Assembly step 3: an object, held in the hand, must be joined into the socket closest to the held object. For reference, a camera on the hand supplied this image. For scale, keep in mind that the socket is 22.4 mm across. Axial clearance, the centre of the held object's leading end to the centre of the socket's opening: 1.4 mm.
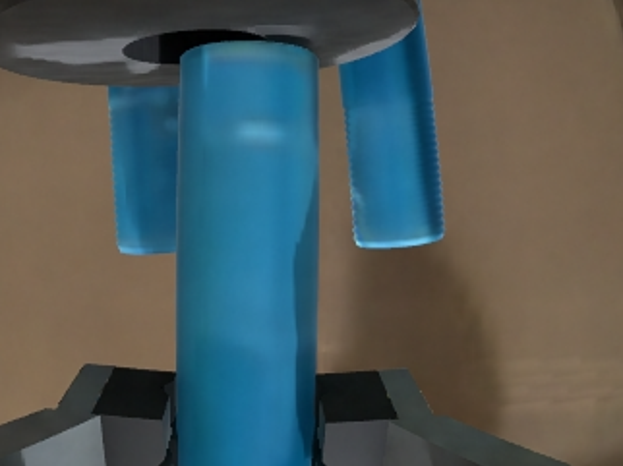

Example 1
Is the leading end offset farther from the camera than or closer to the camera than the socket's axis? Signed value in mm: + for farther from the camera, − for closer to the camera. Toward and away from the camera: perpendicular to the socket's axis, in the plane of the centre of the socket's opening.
2.5

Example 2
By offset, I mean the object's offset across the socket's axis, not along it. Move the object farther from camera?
No

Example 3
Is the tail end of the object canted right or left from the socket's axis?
left

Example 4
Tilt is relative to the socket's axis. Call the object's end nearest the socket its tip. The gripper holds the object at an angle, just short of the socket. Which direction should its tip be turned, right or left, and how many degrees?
Left, 4.9 degrees
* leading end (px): [249, 57]
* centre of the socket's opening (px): [195, 49]
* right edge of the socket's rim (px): [269, 44]
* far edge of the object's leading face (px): [247, 71]
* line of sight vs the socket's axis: 76.7 degrees
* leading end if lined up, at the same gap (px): [196, 58]
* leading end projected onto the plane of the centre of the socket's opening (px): [249, 49]
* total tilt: 5.0 degrees
